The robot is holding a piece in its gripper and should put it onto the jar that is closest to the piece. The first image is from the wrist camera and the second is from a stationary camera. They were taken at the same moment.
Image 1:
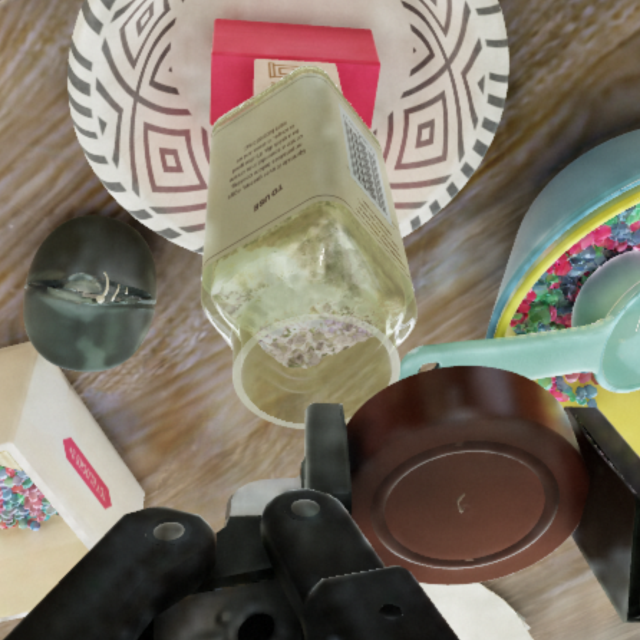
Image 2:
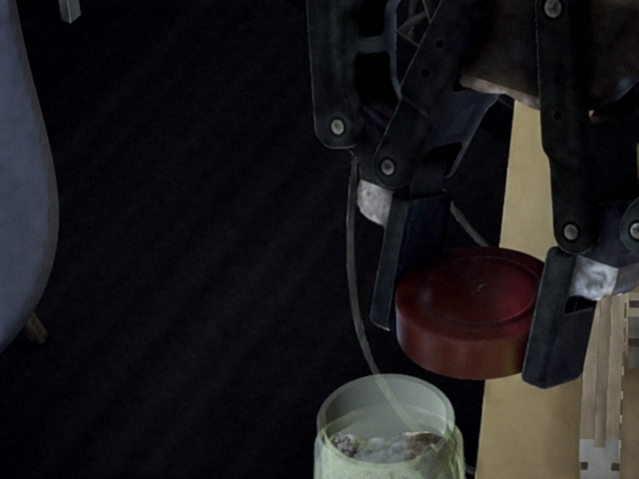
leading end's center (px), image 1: [453, 455]
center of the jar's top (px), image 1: [316, 374]
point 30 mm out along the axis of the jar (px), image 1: [326, 486]
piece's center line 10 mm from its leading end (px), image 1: [462, 497]
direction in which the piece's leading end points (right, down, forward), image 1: [-0.03, -0.54, 0.84]
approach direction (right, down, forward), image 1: [-0.07, -0.61, 0.79]
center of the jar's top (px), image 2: [385, 420]
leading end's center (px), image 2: [480, 330]
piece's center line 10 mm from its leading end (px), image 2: [480, 299]
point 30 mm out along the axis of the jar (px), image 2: [380, 339]
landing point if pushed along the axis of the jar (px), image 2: [483, 422]
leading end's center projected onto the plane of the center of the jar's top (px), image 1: [424, 328]
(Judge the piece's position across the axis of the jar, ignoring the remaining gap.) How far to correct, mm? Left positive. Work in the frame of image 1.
25.4 mm
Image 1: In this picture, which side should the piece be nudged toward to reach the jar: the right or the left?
It should be nudged toward the left.
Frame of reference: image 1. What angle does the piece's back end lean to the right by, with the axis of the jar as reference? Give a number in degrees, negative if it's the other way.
-2
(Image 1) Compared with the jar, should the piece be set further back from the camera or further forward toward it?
Further back
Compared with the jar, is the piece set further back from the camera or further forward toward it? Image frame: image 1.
Further forward
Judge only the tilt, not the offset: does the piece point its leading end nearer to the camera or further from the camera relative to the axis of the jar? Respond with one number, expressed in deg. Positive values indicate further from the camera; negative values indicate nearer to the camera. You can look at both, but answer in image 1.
5
